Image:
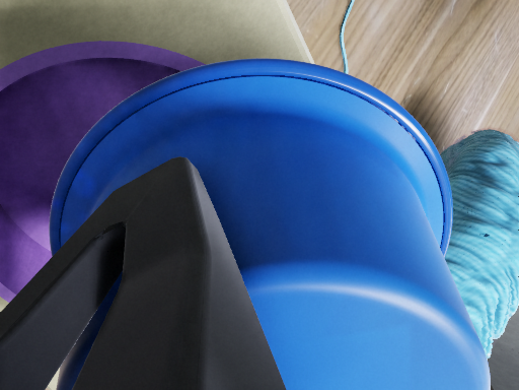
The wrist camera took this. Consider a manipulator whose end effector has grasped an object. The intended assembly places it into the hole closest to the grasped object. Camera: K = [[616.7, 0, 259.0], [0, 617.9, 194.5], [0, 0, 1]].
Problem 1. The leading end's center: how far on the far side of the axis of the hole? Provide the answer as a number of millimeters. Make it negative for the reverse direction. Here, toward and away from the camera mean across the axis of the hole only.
-14.9
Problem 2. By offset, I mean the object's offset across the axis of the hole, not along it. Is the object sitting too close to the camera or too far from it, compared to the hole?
Too close
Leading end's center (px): (254, 243)
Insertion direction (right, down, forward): [-0.08, -0.56, 0.83]
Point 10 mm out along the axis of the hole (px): (120, 237)
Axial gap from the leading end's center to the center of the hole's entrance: 29.8 mm
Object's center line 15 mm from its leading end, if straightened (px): (260, 292)
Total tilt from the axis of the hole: 1°
